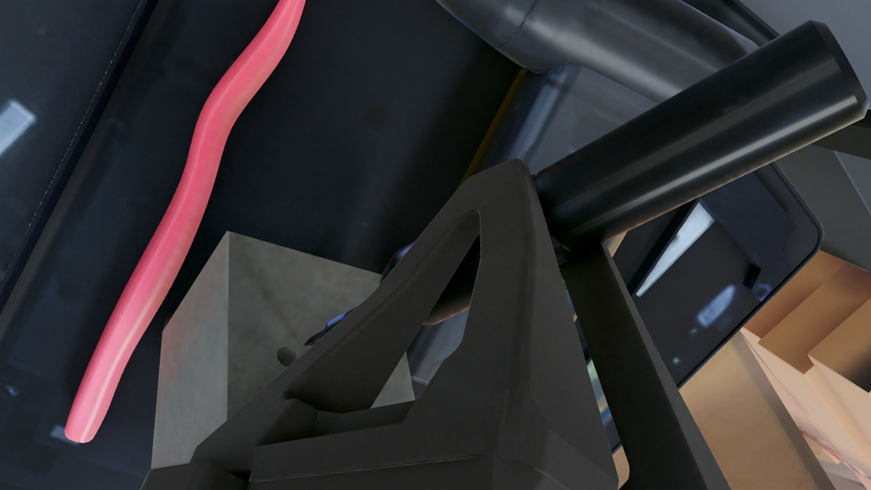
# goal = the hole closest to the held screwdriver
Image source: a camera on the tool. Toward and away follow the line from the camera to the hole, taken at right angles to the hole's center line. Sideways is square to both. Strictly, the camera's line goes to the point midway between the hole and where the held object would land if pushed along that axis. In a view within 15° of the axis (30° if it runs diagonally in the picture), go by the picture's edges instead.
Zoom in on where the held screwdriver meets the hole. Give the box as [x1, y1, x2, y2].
[260, 300, 360, 400]
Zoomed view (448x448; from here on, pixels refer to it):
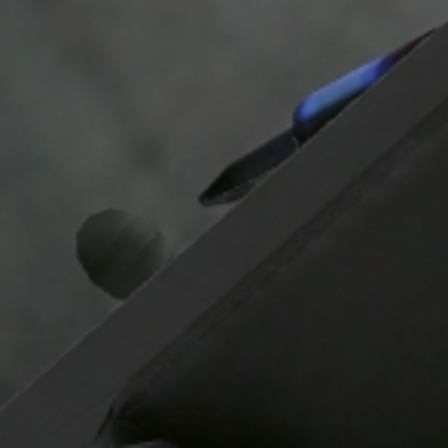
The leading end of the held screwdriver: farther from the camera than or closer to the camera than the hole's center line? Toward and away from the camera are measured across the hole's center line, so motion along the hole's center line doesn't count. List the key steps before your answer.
Leading end at (204, 200), hole at (126, 255)
Gap along the axis ≈ 1.5 mm
Pushed straight in, it lands at (191, 215)
Its miss has a component of 73.0 px farther from the camera
Scale that way ≈ 13.49 px/mm
Offset = 73.0 / 13.49 = 5.4 mm
Final answer: Farther
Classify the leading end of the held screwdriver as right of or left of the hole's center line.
Right
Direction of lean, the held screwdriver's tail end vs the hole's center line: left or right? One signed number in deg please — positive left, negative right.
-16
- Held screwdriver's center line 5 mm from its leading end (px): (264, 169)
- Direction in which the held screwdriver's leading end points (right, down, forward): [-0.76, 0.42, 0.49]
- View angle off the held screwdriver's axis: 47°
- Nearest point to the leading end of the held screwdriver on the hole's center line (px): (138, 241)
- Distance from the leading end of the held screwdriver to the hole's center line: 5.6 mm
